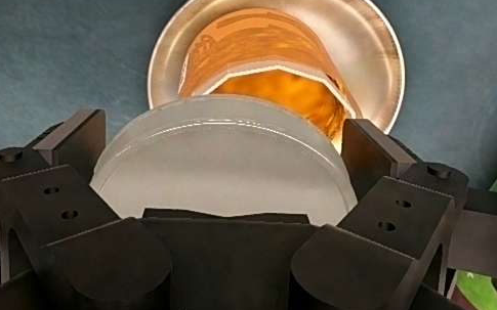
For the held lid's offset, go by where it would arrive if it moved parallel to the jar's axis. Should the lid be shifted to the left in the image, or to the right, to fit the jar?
It should be shifted to the right.
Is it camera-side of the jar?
Yes.
